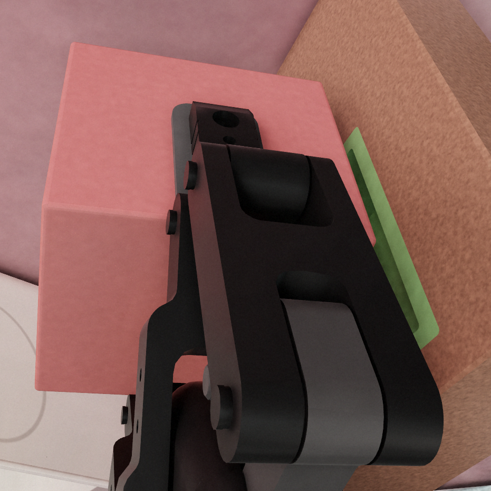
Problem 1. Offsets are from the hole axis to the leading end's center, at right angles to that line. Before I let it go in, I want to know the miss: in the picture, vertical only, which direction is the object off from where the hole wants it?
Up
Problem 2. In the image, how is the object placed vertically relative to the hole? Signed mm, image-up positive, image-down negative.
+16.7 mm
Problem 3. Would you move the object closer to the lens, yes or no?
No
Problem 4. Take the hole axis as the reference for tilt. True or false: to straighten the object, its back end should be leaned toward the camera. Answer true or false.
true
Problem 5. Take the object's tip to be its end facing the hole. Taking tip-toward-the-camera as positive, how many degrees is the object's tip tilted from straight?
9 degrees
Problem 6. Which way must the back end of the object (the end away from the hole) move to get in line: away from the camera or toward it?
Toward it
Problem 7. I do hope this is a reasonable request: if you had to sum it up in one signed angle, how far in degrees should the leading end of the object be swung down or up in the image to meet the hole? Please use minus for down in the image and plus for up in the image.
-7°
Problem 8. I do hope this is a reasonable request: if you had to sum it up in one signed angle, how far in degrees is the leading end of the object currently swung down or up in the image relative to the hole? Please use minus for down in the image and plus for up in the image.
+7°
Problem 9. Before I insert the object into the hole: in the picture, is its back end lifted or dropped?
Dropped
